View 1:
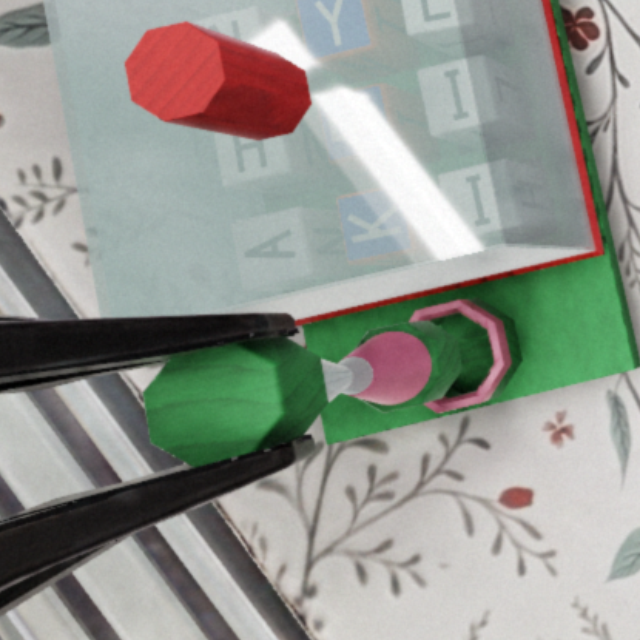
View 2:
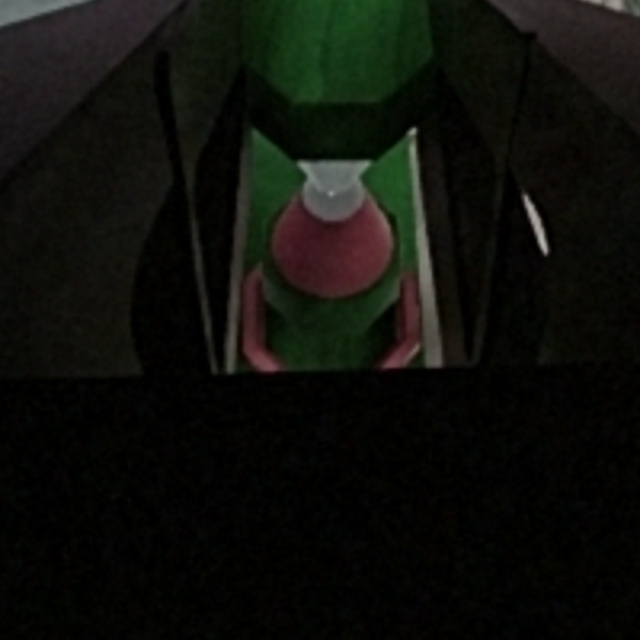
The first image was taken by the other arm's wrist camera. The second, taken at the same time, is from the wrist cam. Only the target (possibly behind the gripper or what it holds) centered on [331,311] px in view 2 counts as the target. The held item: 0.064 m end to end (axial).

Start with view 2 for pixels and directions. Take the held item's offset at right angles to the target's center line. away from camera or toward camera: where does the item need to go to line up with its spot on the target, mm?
toward camera, 2.3 mm
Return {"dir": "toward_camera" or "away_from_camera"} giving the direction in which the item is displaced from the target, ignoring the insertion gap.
{"dir": "away_from_camera"}
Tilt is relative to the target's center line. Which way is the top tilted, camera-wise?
Away from the camera.
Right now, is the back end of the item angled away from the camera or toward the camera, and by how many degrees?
Away from the camera, 8.2 degrees
